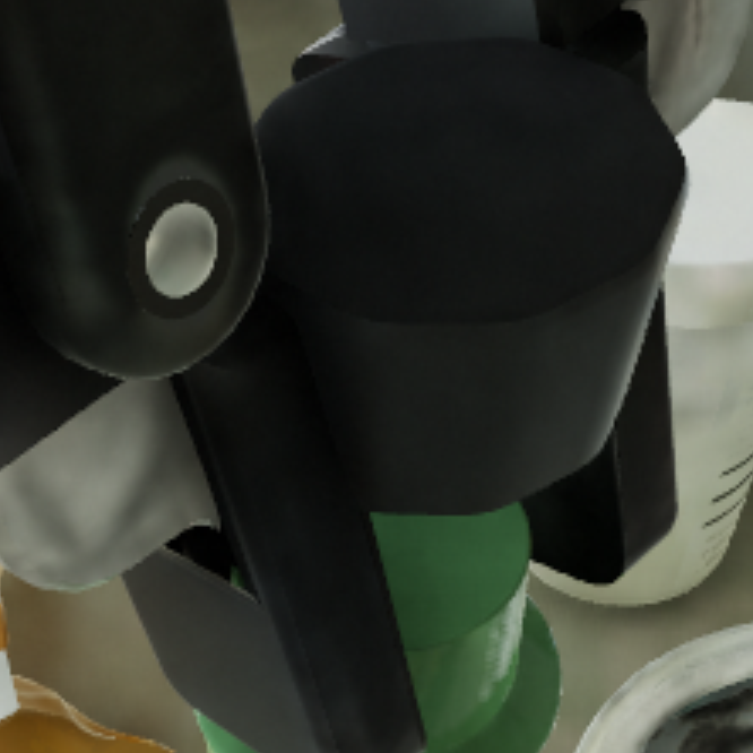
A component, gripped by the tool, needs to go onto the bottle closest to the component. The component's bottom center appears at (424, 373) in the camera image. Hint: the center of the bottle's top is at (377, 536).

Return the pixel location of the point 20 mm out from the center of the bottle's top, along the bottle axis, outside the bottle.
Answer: (389, 300)
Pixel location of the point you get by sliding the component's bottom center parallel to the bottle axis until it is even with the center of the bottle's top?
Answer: (411, 531)
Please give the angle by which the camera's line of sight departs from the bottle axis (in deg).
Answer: 41.0
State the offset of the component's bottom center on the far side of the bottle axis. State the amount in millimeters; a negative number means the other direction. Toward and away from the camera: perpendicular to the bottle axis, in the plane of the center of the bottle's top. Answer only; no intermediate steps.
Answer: 1
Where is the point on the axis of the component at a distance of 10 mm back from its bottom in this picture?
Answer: (439, 239)
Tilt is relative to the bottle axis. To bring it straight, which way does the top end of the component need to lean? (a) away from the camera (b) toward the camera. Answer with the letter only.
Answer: a
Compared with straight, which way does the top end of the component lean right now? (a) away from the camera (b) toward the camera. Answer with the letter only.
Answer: b
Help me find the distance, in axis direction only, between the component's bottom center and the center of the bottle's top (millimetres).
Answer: 14
